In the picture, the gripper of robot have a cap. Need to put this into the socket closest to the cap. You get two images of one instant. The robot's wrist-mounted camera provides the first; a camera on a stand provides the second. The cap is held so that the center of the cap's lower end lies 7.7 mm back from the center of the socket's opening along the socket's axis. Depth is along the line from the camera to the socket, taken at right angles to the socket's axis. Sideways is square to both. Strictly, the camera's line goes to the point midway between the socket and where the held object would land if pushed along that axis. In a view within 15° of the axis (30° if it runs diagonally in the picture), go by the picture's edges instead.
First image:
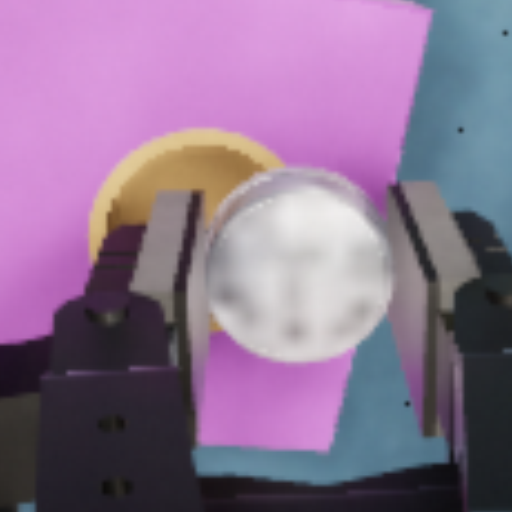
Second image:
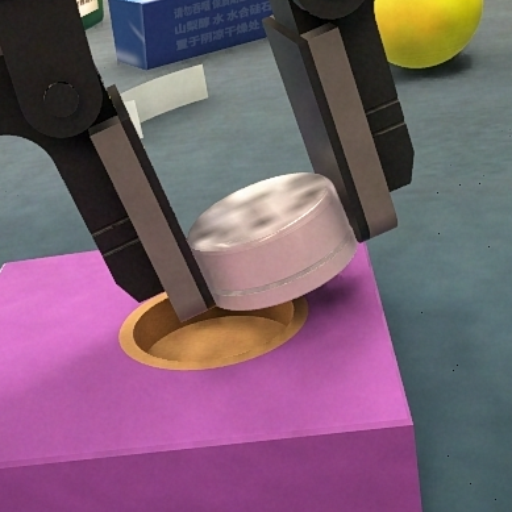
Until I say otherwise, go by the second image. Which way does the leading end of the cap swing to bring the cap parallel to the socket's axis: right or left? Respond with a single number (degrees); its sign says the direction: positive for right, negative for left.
-12
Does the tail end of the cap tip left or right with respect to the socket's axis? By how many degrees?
12° left
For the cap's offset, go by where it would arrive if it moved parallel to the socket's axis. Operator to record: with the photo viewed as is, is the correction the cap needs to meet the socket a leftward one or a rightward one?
Leftward
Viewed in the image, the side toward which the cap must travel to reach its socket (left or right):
Left
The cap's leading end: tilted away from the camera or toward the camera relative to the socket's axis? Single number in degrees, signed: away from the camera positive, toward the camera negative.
-1
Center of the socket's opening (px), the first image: (199, 235)
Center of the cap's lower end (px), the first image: (297, 253)
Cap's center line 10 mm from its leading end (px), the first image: (299, 275)
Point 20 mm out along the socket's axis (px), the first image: (222, 283)
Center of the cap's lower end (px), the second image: (281, 267)
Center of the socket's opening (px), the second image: (212, 319)
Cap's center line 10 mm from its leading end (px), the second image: (261, 218)
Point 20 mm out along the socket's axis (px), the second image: (193, 216)
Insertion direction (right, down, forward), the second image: [0.18, 0.91, 0.37]
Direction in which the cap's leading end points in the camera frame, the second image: [0.38, 0.86, 0.34]
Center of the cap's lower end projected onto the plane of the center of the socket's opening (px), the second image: (287, 305)
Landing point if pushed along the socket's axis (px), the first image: (285, 236)
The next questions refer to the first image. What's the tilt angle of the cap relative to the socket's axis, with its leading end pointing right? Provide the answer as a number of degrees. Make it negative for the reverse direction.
10
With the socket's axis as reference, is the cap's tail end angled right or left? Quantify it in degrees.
10° left
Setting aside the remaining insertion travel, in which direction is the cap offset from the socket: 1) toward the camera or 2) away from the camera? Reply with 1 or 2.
2
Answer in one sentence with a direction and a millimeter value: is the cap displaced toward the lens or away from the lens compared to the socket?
It is displaced 7.4 mm away from the lens.
